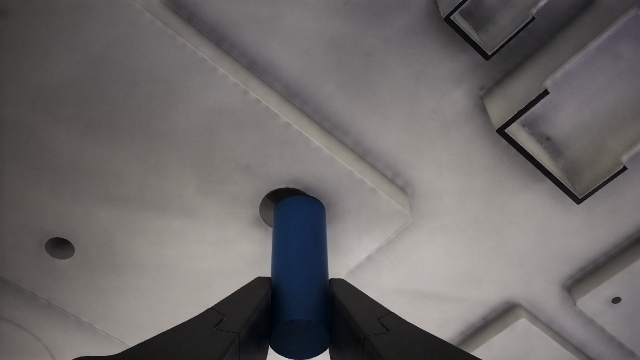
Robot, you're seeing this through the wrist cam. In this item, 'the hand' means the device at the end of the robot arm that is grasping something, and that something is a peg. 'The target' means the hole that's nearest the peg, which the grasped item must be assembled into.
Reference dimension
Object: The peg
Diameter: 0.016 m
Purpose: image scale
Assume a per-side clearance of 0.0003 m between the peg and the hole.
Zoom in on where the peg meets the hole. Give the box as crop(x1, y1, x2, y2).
crop(170, 130, 400, 360)
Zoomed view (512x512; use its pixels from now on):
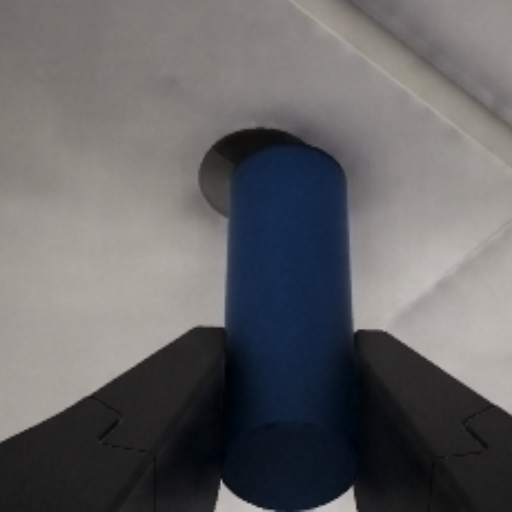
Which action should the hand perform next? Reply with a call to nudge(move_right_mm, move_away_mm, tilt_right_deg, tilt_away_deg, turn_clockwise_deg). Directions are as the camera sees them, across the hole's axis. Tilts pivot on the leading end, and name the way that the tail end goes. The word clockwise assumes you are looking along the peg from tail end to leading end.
nudge(-3.7, 0.3, 0, -4, 0)
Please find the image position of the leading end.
[288, 184]
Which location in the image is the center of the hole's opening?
[260, 178]
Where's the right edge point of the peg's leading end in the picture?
[347, 184]
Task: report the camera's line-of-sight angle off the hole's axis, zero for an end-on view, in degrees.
37 degrees
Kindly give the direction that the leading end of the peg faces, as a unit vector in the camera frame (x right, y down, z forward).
[-0.02, -0.63, 0.77]
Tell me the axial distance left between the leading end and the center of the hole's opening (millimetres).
1.6 mm
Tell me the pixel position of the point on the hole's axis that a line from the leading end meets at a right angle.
[260, 186]
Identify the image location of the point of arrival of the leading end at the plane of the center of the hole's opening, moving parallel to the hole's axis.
[288, 177]
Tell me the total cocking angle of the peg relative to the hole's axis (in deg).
4 degrees
